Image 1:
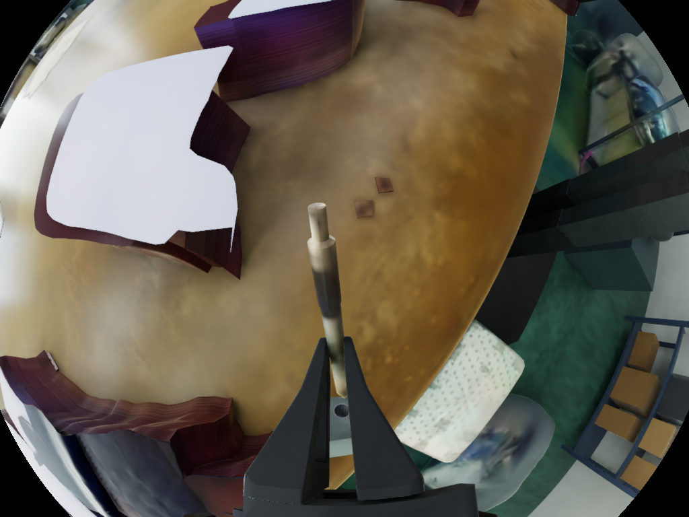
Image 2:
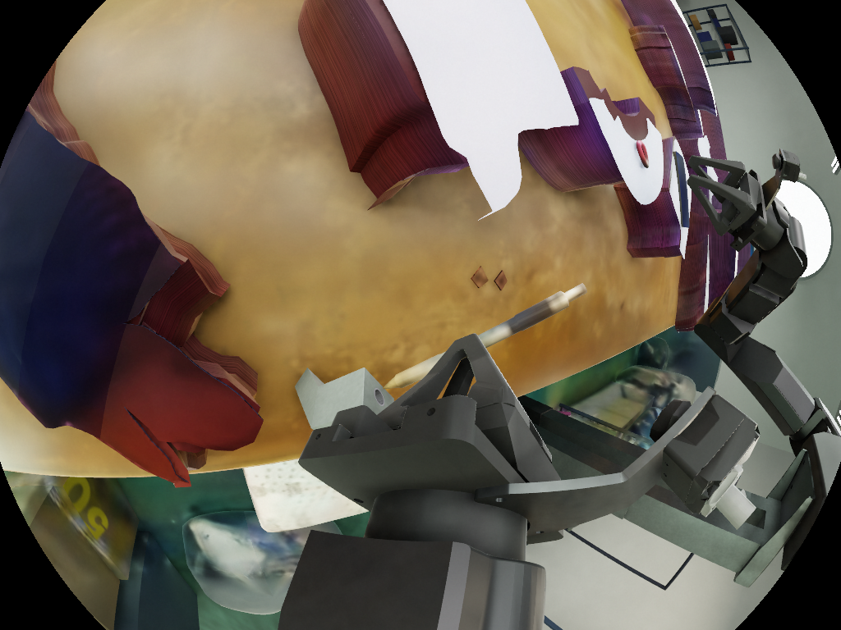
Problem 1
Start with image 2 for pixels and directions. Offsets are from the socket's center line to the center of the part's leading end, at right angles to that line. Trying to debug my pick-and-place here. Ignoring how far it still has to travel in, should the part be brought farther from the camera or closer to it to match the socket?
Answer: Closer
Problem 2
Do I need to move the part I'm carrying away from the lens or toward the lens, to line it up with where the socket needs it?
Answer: I need to move it toward the lens.
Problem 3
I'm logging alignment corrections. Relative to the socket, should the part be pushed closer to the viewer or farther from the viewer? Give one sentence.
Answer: It should be pushed closer to the viewer.
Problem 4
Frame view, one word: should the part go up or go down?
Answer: down
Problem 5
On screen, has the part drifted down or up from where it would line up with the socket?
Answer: Up
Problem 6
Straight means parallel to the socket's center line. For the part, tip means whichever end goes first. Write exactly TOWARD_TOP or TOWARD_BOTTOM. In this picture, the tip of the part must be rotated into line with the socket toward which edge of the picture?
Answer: TOWARD_TOP
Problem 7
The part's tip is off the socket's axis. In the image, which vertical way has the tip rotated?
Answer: Down
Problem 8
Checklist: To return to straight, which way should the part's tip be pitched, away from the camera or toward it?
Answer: The tip should be pitched 8° toward the camera.
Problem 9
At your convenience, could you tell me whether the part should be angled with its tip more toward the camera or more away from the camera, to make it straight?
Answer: Toward
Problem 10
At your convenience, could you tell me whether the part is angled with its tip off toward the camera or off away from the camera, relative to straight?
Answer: Away
